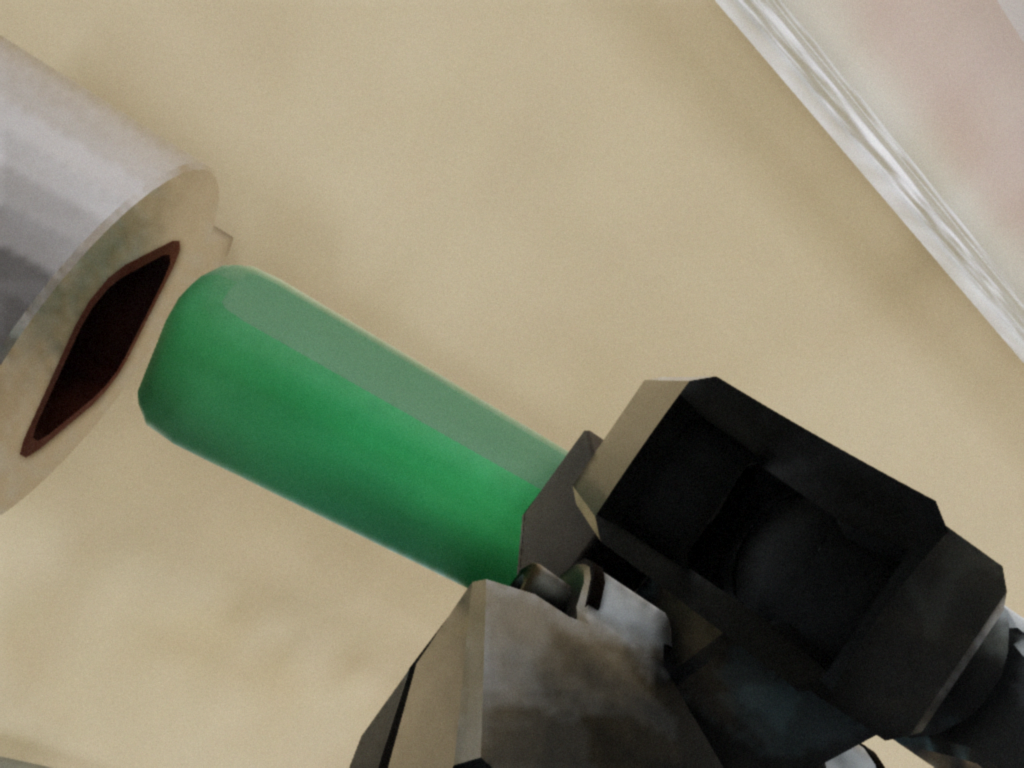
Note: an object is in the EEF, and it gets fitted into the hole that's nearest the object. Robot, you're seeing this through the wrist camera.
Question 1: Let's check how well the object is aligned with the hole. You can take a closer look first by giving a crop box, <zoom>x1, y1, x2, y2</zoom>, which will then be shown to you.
<zoom>0, 0, 610, 610</zoom>
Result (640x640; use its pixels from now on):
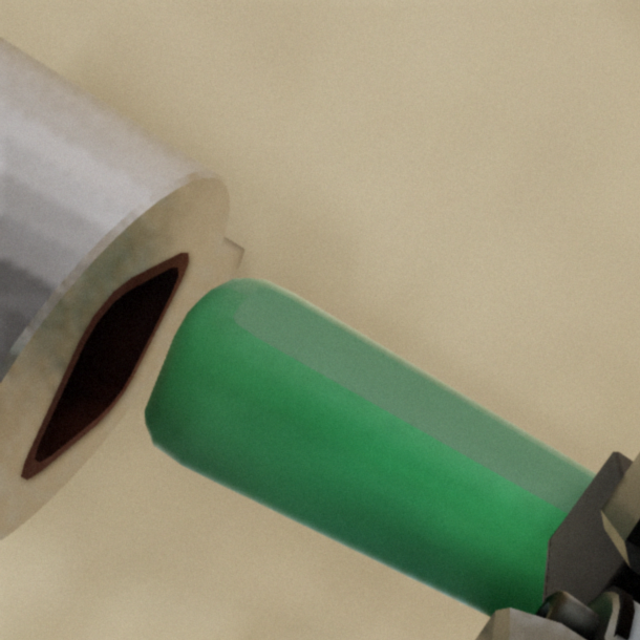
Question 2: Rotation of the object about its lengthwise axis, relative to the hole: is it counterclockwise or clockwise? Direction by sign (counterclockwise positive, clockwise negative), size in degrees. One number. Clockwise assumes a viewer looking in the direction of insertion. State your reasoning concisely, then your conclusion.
Across its leading end, its midline runs from (157, 395) to (201, 287)
Matched to the hole, that would run from (147, 405) to (210, 280)
So it's rolled about 14° counterclockwise
Answer: +14
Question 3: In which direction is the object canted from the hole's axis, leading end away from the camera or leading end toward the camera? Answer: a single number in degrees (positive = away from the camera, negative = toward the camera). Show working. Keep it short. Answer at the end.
Leading end at (178, 345)
30 mm back along its center line: (381, 455)
If it were straight, that would be at (381, 454)
The difference has a component of 0.6 px toward the camera
At about 0.99 px/mm, that's 0.6 / 0.99 = 0.6 mm
Its tail end leans asin(0.6 / 30) = 1° that way, so its leading end points away from the camera
Answer: +1
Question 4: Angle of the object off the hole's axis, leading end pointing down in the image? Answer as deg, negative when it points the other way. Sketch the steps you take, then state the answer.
Leading end at (178, 345)
30 mm back along its center line: (381, 455)
If it were straight, that would be at (381, 454)
The difference has a component of 0.7 px down in the image
At about 7.07 px/mm, that's 0.7 / 7.07 = 0.1 mm
Its tail end leans asin(0.1 / 30) = 0° that way
Answer: 0
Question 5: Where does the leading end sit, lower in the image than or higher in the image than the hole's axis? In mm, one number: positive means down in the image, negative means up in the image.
-5.6
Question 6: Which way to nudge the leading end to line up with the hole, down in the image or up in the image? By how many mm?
5.6 mm down
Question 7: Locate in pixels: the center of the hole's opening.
(111, 360)
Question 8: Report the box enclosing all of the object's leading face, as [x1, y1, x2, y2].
[134, 272, 222, 417]
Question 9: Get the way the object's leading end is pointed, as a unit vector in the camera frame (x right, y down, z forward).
[-0.82, -0.50, -0.28]
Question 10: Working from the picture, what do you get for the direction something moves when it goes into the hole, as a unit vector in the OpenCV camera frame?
[-0.81, -0.50, -0.30]
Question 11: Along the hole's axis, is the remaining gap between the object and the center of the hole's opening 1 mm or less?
No
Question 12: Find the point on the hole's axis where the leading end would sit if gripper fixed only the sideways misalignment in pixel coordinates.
(153, 382)
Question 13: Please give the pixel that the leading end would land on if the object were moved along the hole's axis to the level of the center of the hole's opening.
(137, 323)
